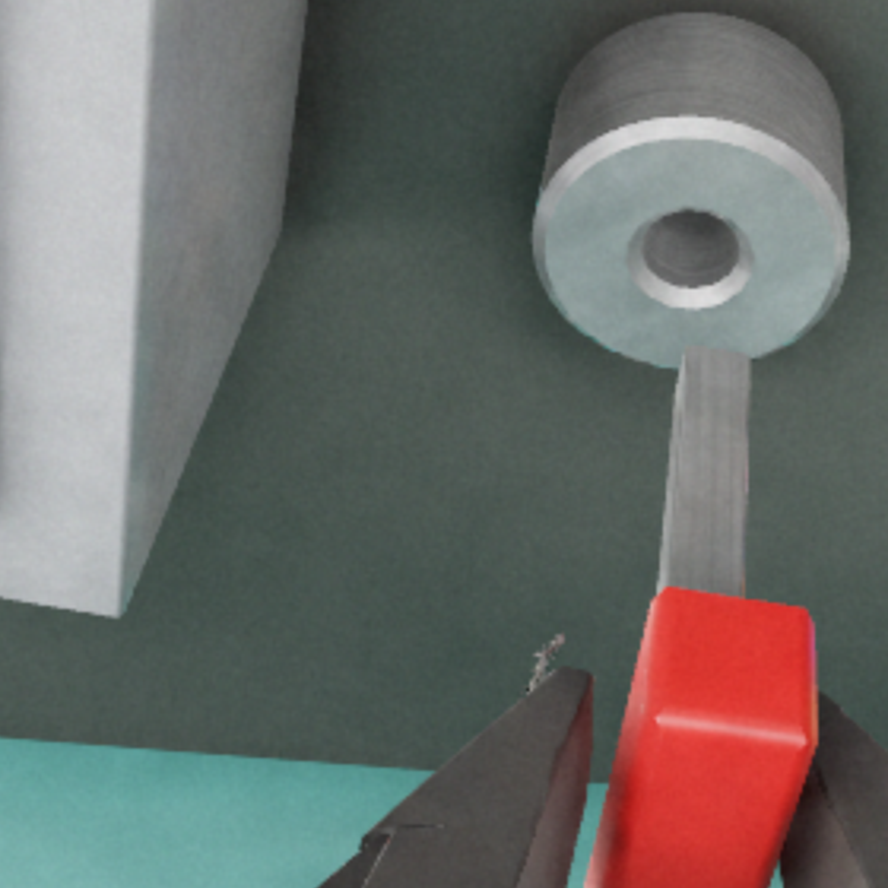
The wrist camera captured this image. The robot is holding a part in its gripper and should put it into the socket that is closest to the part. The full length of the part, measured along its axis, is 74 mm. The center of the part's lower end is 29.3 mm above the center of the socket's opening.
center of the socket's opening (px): [689, 258]
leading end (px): [712, 371]
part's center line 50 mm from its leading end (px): [693, 691]
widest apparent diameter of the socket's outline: 119 px
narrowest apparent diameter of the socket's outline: 94 px
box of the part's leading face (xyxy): [674, 340, 751, 402]
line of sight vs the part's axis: 38°
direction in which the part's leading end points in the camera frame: [0.02, -0.52, 0.85]
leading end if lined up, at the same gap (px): [680, 403]
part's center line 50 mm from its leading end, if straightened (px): [697, 714]
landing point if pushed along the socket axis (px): [719, 228]
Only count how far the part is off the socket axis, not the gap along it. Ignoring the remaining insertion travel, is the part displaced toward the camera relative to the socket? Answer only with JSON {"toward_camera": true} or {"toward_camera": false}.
{"toward_camera": true}
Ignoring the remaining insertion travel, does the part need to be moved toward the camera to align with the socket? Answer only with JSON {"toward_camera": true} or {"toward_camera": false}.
{"toward_camera": false}
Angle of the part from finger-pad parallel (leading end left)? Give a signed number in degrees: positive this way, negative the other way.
-2
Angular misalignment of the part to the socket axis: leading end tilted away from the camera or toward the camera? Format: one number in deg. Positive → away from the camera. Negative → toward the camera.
4
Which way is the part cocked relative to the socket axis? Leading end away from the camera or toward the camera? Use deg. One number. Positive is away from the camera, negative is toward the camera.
4
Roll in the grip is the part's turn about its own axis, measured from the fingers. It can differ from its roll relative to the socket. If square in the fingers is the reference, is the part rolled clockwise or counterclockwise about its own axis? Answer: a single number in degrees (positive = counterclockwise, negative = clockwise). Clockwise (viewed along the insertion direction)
-6
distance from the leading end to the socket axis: 6.6 mm
